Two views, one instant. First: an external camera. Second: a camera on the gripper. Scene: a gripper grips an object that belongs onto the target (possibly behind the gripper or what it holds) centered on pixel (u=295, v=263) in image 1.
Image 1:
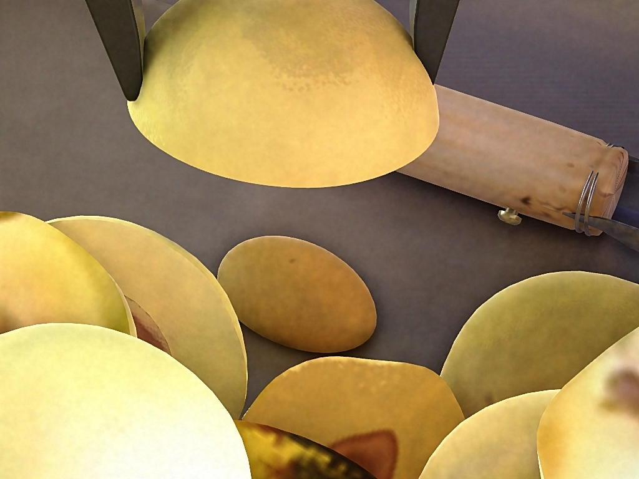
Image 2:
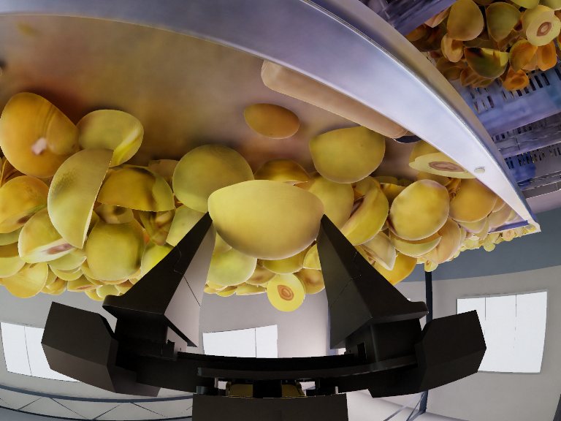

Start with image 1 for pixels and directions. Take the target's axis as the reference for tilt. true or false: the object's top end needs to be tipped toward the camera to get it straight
true
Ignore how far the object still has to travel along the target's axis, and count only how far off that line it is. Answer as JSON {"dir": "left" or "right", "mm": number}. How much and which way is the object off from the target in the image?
{"dir": "left", "mm": 3.7}
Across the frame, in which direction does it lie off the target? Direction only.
left
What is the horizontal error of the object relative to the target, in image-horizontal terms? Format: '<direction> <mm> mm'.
left 3.7 mm
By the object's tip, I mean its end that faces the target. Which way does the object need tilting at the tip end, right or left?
Left
